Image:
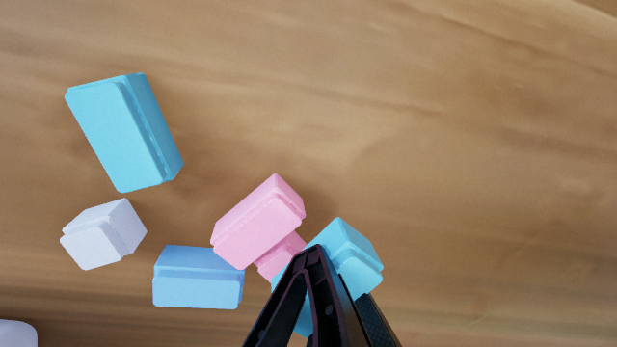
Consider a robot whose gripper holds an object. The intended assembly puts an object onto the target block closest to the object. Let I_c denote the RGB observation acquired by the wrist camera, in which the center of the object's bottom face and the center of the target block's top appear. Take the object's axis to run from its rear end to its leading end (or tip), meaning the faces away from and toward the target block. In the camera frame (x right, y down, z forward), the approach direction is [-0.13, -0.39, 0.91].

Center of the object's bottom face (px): (320, 260)
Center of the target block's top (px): (257, 236)
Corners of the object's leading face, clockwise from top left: (270, 280), (337, 215), (370, 241), (304, 300)
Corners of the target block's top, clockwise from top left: (210, 250), (276, 195), (304, 222), (240, 272)
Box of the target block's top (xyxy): [210, 195, 304, 272]
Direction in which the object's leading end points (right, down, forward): [-0.14, -0.41, 0.90]
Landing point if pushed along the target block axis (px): (316, 246)
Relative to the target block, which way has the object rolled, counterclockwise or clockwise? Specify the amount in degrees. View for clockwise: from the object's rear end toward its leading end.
7° counterclockwise
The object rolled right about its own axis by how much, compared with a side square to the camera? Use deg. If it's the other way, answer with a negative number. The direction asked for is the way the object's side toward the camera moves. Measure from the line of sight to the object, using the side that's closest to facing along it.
-34
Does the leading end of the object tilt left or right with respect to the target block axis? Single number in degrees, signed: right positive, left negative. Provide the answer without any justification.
-1
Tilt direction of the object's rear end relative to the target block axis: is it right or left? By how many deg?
1° right
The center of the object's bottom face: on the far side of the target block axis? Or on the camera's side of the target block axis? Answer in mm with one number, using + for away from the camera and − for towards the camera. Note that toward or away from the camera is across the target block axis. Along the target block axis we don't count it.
8.9
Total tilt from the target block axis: 1°
